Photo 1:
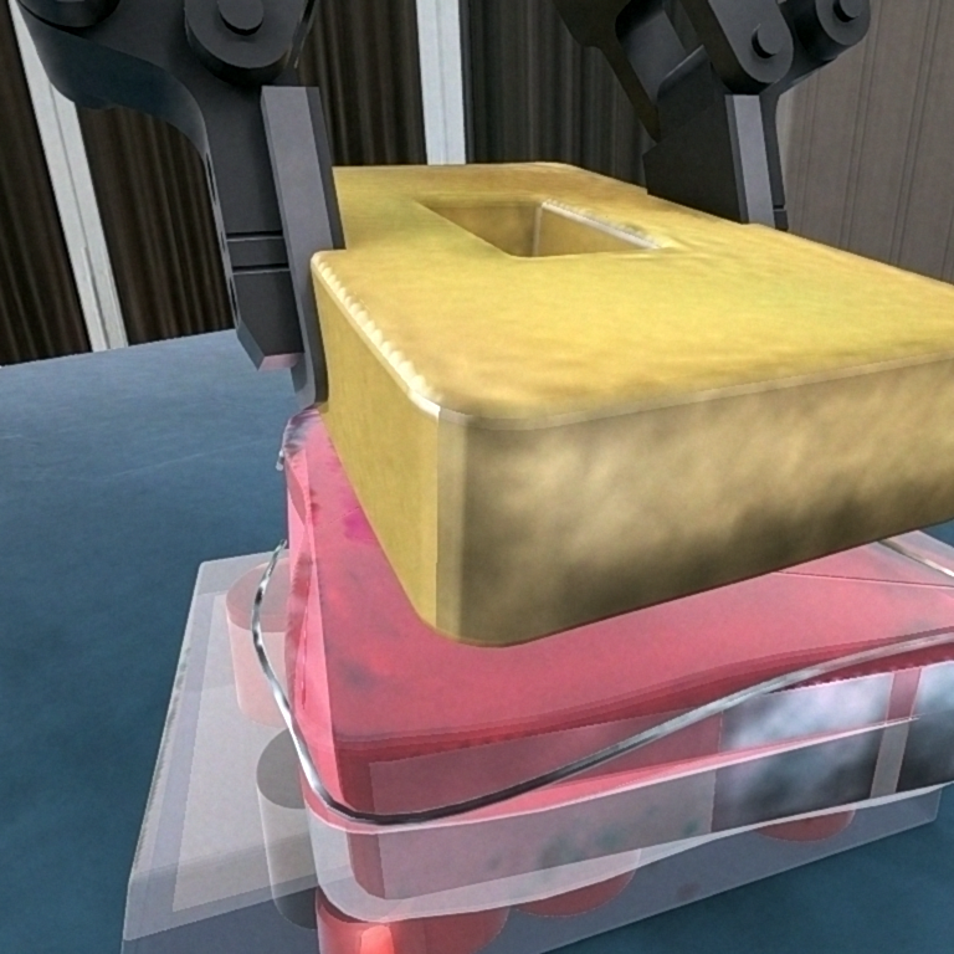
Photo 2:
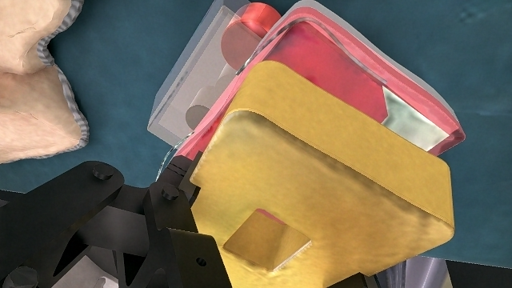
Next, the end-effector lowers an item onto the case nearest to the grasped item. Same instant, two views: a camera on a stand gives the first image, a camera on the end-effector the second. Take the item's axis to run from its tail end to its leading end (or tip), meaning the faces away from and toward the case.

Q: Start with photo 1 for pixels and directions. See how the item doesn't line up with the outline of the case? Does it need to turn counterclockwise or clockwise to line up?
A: clockwise

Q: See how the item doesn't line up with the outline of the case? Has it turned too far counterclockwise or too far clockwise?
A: counterclockwise

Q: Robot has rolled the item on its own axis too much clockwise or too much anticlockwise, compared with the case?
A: anticlockwise

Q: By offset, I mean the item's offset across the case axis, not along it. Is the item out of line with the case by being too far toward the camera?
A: No

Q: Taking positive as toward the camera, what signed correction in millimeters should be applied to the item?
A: +1.0 mm

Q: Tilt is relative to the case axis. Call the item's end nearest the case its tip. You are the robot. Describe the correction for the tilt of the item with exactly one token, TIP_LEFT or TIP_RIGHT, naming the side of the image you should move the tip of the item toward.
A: TIP_RIGHT

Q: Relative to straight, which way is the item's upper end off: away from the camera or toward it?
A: Its upper end is off toward the camera.
